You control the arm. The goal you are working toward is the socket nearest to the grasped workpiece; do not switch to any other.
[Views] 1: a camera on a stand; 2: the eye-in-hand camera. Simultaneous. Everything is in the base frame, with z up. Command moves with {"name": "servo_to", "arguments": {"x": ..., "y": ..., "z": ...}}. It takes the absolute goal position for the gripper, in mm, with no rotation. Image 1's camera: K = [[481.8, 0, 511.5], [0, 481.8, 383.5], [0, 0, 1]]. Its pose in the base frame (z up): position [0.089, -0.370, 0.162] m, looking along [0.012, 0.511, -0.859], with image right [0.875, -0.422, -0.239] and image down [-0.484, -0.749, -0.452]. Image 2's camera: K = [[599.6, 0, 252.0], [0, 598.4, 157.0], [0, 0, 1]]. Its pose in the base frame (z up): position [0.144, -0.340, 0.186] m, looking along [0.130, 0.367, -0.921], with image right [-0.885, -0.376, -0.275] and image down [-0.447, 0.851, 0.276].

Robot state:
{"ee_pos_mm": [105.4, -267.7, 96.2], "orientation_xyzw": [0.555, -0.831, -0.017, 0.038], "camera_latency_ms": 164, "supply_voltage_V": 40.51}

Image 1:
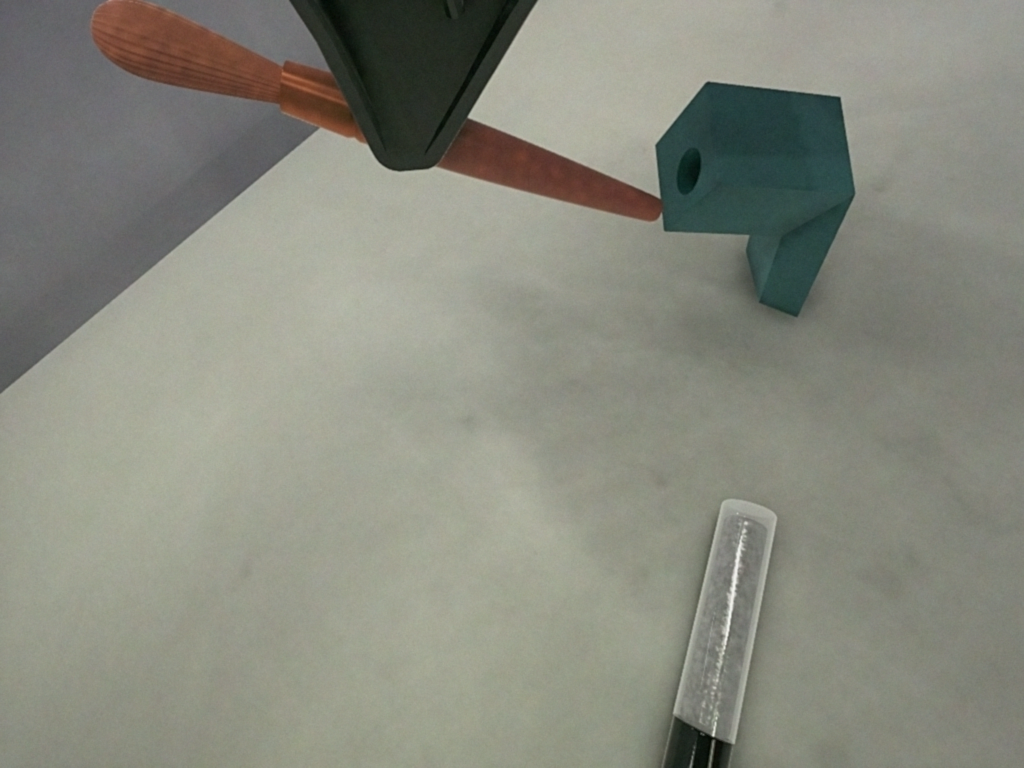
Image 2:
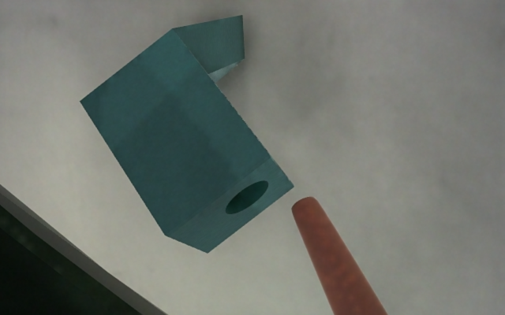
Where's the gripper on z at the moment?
96.2
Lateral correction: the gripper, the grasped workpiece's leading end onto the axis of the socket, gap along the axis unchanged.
{"name": "servo_to", "arguments": {"x": 110.5, "y": -262.5, "z": 103.5}}
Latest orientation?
[0.555, -0.831, -0.017, 0.038]
